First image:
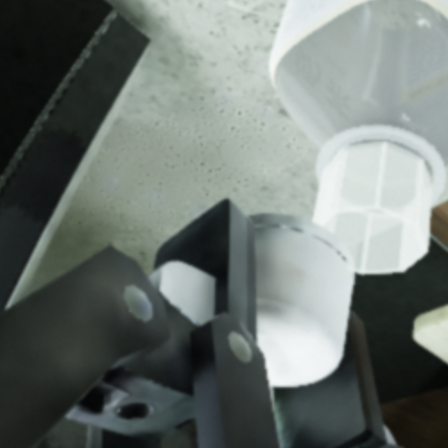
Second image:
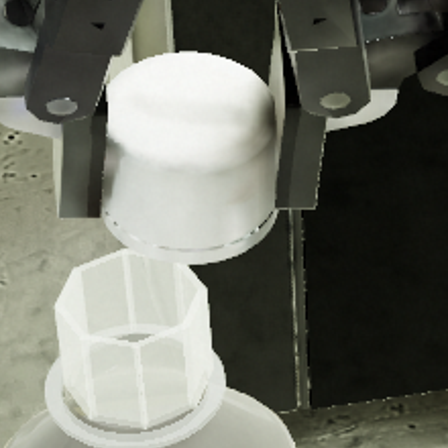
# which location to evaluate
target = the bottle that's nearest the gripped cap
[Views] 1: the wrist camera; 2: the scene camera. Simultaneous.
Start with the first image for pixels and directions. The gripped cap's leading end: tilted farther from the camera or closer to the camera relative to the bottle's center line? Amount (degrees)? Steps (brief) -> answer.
If it were straight, the gripped cap would be seen about 56° from end-on
It's seen about 52° from end-on
Its back end leans 56 - 52 = 4° closer to the camera, so its leading end points farther from the camera
So: Farther, 4°
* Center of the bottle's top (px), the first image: (369, 242)
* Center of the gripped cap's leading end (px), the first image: (283, 262)
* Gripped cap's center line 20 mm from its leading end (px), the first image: (264, 340)
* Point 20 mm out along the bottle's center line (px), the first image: (358, 319)
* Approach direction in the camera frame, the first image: [0.15, -0.68, 0.72]
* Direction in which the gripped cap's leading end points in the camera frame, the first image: [0.15, -0.63, 0.76]
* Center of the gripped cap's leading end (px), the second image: (188, 204)
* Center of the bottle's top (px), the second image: (131, 296)
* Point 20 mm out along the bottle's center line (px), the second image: (122, 208)
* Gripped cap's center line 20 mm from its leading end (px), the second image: (187, 117)
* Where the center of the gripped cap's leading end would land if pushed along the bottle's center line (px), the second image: (191, 241)
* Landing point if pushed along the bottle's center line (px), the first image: (290, 231)

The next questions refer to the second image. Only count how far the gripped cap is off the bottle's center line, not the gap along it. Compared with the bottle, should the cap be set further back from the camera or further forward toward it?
Further forward

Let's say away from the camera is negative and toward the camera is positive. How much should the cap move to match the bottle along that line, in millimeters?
+13.3 mm
